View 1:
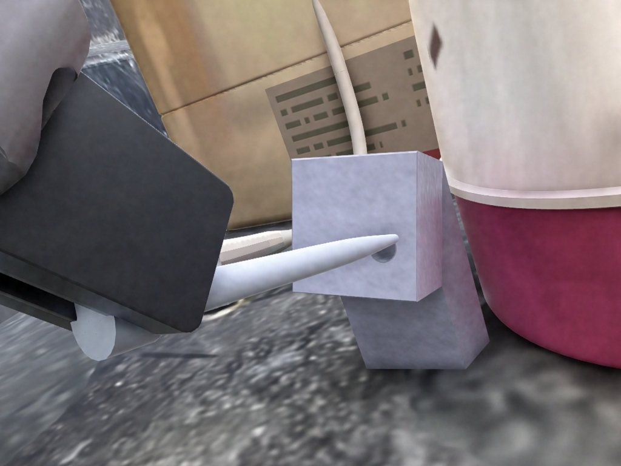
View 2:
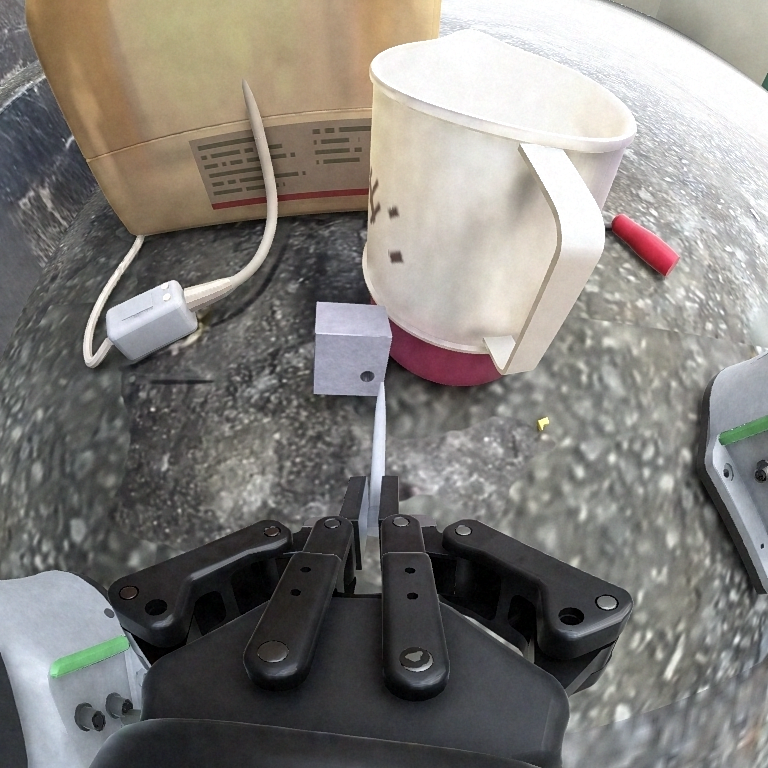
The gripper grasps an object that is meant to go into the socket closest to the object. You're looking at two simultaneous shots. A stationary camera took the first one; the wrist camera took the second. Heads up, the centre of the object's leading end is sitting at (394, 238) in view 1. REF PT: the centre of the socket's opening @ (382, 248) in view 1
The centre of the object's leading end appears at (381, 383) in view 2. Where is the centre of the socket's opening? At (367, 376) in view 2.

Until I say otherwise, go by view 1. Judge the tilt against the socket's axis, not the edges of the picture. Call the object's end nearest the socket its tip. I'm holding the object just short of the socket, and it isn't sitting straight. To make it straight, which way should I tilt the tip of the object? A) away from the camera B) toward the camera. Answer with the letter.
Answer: A
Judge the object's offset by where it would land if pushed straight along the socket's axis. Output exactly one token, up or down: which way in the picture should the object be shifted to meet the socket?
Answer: down
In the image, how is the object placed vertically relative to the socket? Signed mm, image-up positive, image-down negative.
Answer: +2.1 mm
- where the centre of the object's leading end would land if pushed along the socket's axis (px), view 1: (405, 236)
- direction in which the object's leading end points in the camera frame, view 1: [0.57, -0.11, 0.82]
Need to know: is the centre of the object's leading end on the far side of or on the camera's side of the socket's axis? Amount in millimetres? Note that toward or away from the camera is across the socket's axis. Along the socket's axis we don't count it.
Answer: camera's side, 7.4 mm
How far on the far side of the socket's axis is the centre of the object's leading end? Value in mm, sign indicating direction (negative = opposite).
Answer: -7.4
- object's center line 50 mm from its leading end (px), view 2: (378, 457)
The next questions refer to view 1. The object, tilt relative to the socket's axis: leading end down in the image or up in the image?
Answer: up
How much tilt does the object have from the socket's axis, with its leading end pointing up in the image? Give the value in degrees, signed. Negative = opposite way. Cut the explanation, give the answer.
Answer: 2
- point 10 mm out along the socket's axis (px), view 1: (371, 250)
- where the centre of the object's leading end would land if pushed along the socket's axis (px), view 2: (379, 372)
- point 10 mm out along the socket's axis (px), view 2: (368, 387)
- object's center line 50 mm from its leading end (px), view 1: (281, 269)
